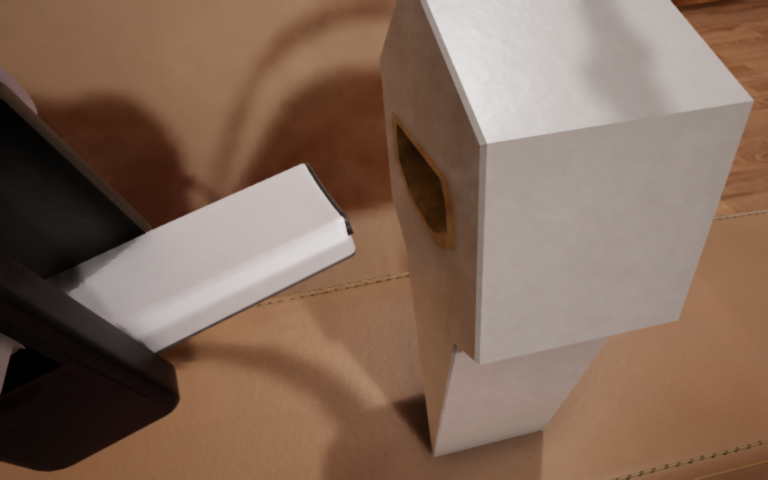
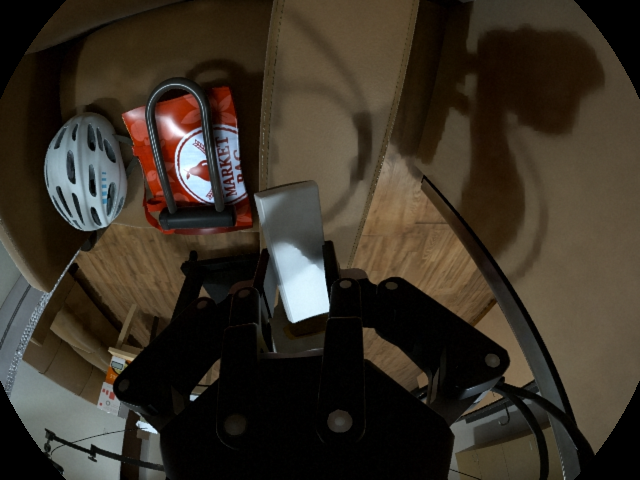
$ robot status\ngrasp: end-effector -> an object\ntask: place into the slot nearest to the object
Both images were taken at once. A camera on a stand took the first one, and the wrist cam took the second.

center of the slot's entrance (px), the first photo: (418, 180)
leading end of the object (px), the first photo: (333, 203)
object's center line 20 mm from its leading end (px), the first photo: (231, 251)
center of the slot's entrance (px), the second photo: (312, 325)
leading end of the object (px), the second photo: (310, 314)
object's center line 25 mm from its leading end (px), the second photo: (305, 288)
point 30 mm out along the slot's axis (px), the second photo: (317, 302)
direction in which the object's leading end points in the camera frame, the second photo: [0.11, 0.85, 0.52]
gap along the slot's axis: 17.1 mm
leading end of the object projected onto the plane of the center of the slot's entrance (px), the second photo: (308, 326)
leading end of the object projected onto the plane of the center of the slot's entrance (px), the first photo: (422, 188)
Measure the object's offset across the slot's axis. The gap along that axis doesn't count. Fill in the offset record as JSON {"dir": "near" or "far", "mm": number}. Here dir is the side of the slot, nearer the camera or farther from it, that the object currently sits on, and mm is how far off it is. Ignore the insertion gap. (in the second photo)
{"dir": "near", "mm": 1.5}
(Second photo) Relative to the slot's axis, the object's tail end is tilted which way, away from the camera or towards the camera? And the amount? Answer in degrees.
6 degrees away
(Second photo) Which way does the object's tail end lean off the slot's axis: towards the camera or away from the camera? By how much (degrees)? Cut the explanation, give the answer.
6 degrees away
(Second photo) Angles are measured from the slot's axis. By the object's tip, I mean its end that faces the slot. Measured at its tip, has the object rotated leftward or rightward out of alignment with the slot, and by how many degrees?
Rightward, 15°
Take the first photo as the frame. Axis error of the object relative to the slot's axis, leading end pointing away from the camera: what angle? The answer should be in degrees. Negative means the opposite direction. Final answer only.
4
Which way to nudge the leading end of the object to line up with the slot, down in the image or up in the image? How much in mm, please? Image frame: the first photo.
1.5 mm up
